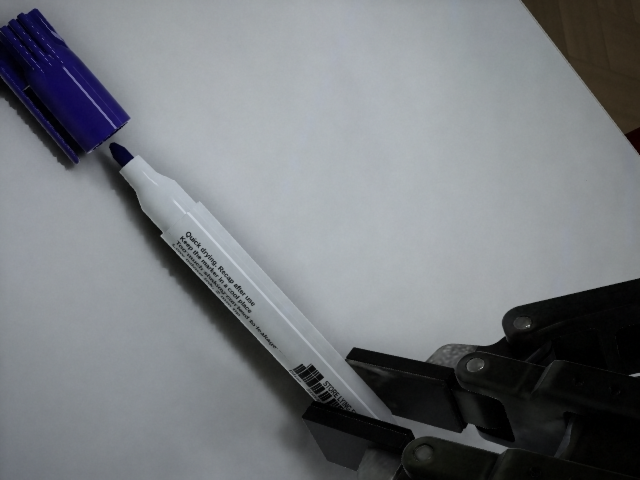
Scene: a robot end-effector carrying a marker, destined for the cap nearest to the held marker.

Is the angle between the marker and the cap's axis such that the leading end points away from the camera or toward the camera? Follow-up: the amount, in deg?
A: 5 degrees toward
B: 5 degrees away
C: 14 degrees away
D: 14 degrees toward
B

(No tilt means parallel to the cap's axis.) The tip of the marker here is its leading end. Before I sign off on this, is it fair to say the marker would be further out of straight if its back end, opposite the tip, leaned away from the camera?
No

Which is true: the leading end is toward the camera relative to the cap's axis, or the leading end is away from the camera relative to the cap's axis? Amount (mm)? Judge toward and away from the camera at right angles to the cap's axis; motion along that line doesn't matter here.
Hard to tell from this view: somewhere between 19.0 mm toward and 9.0 mm away. I'd look again from closer, or from another side.

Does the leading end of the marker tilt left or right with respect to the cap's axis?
left

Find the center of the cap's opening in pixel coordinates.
x=109, y=136

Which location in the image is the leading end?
x=110, y=143

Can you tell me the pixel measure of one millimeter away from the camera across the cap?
0.1

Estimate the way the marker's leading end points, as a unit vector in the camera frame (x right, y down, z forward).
[-0.66, -0.74, -0.17]

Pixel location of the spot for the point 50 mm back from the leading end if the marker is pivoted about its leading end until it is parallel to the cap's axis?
x=224, y=275

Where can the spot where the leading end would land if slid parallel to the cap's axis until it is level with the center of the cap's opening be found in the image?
x=106, y=139
